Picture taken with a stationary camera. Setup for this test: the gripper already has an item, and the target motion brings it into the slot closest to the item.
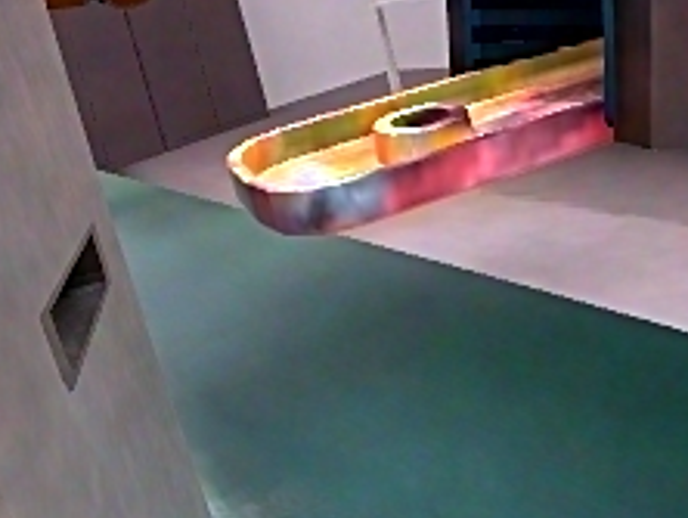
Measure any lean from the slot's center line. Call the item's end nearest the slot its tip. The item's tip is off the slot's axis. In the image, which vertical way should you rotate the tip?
Up
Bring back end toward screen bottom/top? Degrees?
Toward screen bottom, 2°
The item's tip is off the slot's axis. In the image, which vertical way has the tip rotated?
Down
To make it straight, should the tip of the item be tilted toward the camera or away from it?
The tip should be tilted 10° away from the camera.
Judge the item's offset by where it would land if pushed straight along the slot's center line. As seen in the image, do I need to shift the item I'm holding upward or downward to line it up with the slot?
downward
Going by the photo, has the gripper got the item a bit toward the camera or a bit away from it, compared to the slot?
A bit away from the camera, 6.3 mm.
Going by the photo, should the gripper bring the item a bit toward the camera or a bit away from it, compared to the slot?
A bit toward the camera, 6.3 mm.
